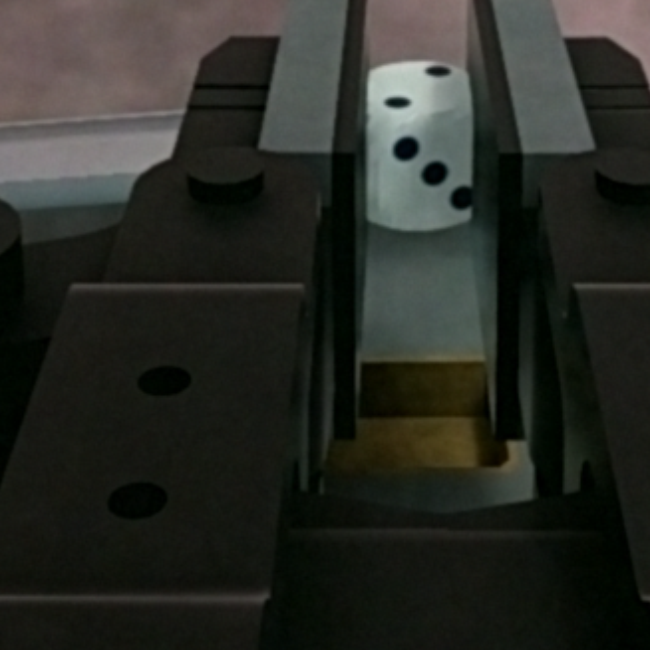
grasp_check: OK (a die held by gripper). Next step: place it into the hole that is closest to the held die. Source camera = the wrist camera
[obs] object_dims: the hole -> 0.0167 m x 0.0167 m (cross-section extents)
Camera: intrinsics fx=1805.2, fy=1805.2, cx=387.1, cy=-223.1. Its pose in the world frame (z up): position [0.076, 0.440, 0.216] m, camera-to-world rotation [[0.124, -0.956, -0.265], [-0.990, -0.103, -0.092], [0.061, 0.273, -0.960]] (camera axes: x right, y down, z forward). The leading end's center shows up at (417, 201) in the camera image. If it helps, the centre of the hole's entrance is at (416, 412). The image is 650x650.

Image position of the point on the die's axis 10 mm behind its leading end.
(417, 96)
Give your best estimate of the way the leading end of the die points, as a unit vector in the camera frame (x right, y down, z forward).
[0.00, 0.96, 0.27]
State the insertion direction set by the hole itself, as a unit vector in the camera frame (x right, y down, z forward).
[-0.01, 0.96, 0.27]
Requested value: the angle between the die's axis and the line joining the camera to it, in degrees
61°
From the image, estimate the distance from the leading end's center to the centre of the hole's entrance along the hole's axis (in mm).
27.8 mm
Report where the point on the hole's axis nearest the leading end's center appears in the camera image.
(419, 152)
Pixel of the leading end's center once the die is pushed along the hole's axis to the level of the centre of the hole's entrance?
(414, 472)
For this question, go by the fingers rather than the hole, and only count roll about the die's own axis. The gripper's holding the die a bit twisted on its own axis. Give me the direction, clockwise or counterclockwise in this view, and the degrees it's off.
Counterclockwise, 14°
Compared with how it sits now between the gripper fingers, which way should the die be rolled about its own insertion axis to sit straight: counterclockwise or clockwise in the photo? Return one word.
clockwise
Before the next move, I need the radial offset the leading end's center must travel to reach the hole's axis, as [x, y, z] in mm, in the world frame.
[0.1, -0.9, -9.1]
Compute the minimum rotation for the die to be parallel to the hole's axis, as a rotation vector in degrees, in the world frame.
[0, 0, -1]
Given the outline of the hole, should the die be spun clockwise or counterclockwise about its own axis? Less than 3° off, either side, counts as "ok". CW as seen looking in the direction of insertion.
clockwise
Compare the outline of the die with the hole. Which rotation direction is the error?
Counterclockwise
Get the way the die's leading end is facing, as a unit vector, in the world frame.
[-0.99, -0.13, 0.01]
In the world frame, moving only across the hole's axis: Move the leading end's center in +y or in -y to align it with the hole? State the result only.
-y
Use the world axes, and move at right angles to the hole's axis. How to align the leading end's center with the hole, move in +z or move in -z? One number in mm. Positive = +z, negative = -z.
-9.1
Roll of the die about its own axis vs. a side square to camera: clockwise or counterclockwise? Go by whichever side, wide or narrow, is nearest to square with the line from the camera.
counterclockwise
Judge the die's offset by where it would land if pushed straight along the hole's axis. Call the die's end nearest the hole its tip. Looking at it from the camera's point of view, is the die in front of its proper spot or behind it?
front
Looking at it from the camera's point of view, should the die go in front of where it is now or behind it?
behind
